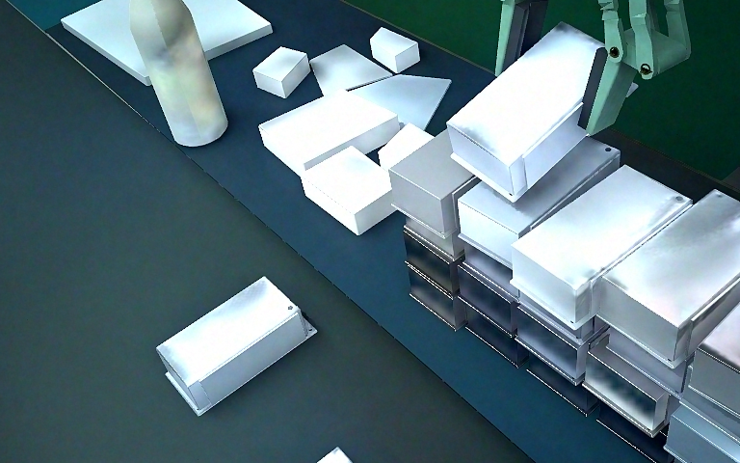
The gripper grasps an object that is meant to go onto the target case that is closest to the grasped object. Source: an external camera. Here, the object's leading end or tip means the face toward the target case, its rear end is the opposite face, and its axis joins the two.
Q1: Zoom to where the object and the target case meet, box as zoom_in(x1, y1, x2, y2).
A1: zoom_in(370, 20, 650, 300)
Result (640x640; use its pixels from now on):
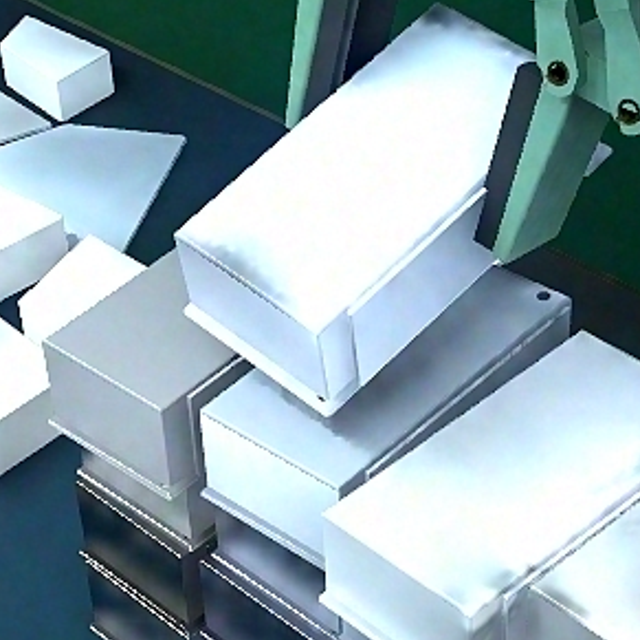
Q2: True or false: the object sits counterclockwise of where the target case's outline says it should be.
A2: False.
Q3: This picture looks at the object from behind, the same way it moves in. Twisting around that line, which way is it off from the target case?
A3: Clockwise.
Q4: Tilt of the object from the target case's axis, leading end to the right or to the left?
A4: right
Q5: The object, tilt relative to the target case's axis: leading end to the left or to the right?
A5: right
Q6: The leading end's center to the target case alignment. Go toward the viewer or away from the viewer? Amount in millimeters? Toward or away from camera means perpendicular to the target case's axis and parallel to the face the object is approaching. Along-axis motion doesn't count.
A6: toward, 7 mm
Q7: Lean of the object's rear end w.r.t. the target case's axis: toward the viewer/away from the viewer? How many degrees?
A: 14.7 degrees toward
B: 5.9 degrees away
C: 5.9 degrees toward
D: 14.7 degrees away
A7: A
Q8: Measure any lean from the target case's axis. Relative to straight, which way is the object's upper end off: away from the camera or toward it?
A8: Its upper end is off toward the camera.
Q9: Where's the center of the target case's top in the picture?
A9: (391, 353)
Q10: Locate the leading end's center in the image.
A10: (396, 232)
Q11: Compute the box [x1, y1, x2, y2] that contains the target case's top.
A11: [197, 231, 582, 493]
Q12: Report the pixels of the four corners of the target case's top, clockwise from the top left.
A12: (197, 407), (428, 231), (582, 299), (348, 493)
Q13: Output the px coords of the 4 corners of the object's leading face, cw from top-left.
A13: (182, 312), (459, 64), (614, 150), (327, 418)
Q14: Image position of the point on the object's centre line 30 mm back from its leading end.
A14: (390, 158)
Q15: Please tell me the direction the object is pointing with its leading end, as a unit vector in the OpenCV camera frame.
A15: [0.24, 0.52, 0.82]
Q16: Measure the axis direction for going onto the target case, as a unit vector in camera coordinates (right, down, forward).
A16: [0.15, 0.72, 0.68]
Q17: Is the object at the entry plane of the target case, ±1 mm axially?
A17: no
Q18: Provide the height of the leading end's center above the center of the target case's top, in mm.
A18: 36 mm
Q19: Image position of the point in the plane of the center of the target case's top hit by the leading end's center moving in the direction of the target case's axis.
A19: (397, 336)
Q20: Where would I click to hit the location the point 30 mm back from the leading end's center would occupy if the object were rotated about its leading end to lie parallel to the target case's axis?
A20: (396, 137)
